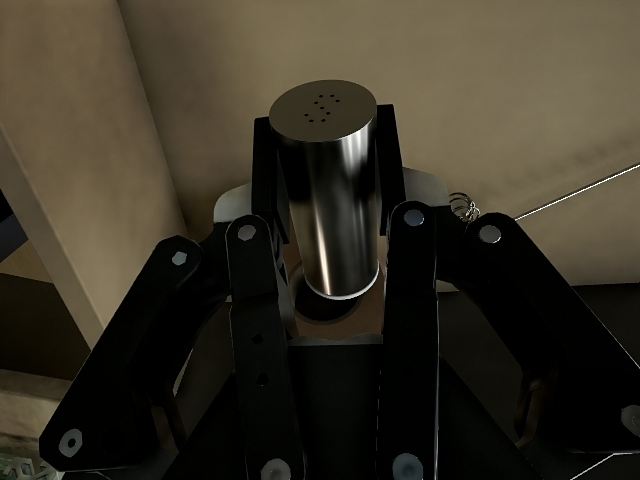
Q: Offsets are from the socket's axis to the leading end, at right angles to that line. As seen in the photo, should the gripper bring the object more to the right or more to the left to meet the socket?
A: It should bring it more to the left.

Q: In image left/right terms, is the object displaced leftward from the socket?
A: No

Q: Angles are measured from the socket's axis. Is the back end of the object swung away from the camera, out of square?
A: Yes

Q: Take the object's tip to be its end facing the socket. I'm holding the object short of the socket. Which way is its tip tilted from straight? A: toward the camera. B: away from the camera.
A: A

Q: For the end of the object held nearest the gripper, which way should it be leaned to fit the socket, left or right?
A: left

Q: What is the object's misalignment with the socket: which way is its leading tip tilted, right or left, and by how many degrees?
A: Left, 2 degrees

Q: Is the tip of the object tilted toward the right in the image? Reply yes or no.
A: no
